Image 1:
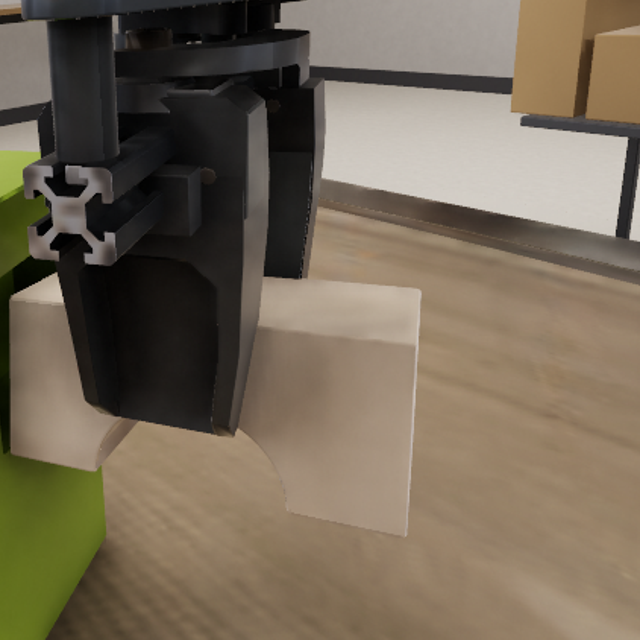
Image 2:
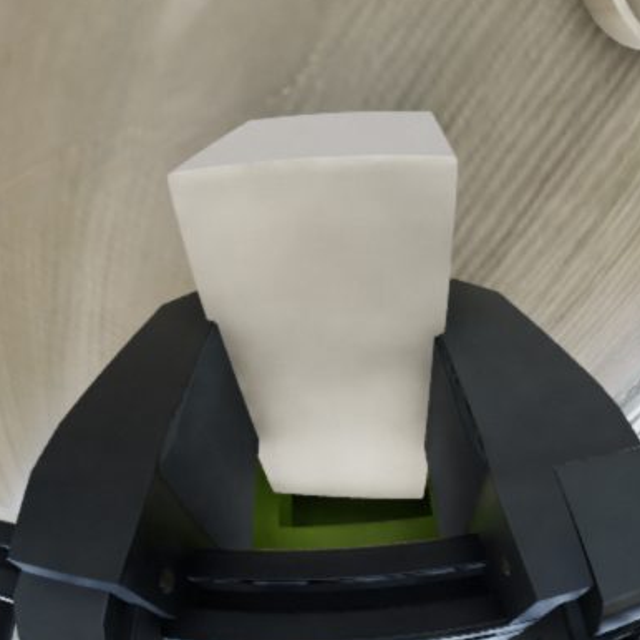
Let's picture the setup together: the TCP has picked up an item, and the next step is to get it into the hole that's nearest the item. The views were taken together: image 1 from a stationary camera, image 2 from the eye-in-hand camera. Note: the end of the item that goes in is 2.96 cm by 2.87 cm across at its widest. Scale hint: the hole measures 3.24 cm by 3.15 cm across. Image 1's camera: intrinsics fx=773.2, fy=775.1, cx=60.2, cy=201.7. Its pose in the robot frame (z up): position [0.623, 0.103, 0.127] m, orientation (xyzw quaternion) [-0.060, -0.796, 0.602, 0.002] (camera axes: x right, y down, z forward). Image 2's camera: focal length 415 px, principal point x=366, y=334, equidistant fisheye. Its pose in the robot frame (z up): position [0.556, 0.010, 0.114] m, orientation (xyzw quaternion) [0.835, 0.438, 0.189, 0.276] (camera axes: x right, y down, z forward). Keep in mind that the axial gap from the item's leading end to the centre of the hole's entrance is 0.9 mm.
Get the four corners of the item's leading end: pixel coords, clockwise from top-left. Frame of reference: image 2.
x=297, y=391, x=419, y=393, x=423, y=501, x=273, y=495
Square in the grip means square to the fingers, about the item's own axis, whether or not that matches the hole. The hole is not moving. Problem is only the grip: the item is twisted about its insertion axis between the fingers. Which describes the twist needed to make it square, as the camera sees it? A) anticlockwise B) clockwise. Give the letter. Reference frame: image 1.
A
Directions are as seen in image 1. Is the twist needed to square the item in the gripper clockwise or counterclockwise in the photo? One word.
counterclockwise
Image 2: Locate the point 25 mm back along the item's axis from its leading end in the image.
x=343, y=356
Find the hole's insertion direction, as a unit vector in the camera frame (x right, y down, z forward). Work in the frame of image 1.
[-0.90, -0.06, 0.44]
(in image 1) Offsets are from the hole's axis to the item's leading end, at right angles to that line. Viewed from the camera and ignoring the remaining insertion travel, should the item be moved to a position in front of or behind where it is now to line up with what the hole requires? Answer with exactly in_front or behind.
in_front
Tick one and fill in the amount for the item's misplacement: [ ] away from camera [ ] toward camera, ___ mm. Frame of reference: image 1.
Away from camera, 2.2 mm
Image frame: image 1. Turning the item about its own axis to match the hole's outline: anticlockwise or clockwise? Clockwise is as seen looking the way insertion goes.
anticlockwise
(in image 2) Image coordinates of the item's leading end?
x=352, y=441
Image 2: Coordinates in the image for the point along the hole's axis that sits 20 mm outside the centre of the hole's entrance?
x=351, y=392
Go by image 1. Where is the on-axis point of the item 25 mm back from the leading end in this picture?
x=174, y=368
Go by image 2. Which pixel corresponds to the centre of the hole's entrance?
x=356, y=456
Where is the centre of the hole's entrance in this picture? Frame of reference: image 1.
x=38, y=333
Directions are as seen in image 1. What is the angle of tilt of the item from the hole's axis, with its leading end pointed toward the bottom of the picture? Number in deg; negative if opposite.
1
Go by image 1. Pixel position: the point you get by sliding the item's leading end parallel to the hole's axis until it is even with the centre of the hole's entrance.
x=41, y=348
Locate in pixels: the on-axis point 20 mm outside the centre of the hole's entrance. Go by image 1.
x=139, y=349
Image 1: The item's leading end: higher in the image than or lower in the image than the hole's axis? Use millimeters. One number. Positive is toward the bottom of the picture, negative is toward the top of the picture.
2.6
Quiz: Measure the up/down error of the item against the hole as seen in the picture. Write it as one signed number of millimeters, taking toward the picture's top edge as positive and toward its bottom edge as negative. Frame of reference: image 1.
-2.6 mm
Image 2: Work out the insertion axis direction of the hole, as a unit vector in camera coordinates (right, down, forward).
[0.03, 0.78, 0.63]
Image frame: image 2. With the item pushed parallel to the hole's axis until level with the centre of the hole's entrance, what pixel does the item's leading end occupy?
x=352, y=444
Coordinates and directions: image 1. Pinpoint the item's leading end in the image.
x=45, y=349
